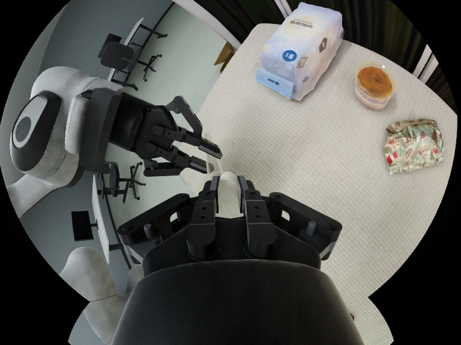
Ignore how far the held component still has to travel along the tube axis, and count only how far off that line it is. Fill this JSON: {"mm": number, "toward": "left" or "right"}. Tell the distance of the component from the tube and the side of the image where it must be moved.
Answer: {"mm": 14, "toward": "left"}
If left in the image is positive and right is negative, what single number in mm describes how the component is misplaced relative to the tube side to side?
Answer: -14 mm
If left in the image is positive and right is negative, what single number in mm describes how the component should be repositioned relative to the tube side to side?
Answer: +14 mm
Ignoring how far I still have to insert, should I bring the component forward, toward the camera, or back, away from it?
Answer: I should bring it back.
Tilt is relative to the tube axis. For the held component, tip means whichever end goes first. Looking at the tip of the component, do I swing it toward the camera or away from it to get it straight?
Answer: Toward
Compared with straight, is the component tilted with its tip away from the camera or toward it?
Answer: It's tilted with its tip away from the camera.
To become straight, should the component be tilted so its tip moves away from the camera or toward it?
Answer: It should be tilted so its tip moves toward the camera.
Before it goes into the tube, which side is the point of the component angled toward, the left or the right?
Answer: It's angled toward the right.
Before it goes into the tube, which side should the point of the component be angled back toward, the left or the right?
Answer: It should be angled back toward the left.
